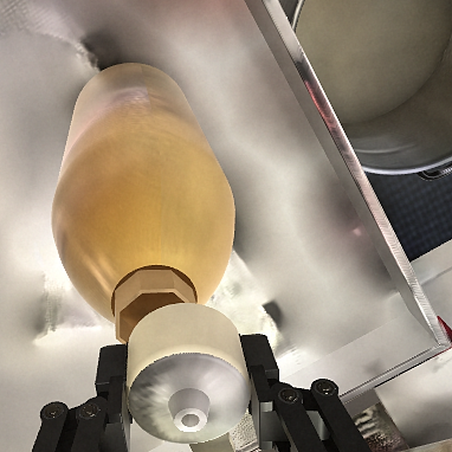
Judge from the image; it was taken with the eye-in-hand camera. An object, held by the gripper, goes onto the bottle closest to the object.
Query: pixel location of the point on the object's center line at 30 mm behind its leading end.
(189, 417)
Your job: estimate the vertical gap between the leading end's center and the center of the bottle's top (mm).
19 mm
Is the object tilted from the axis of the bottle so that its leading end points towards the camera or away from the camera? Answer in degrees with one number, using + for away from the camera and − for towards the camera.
1
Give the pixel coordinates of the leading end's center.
(184, 347)
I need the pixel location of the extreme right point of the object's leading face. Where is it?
(240, 340)
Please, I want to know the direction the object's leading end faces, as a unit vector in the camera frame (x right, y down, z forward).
[-0.01, -0.43, 0.90]
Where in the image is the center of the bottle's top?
(156, 323)
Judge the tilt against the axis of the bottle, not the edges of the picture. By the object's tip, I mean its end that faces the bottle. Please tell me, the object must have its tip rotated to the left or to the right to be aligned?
To the left.
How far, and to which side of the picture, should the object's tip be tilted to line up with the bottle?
5° to the left
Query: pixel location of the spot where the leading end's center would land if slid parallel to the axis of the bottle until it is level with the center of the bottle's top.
(177, 314)
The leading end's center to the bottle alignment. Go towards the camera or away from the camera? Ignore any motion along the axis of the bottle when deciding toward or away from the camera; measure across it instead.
Away
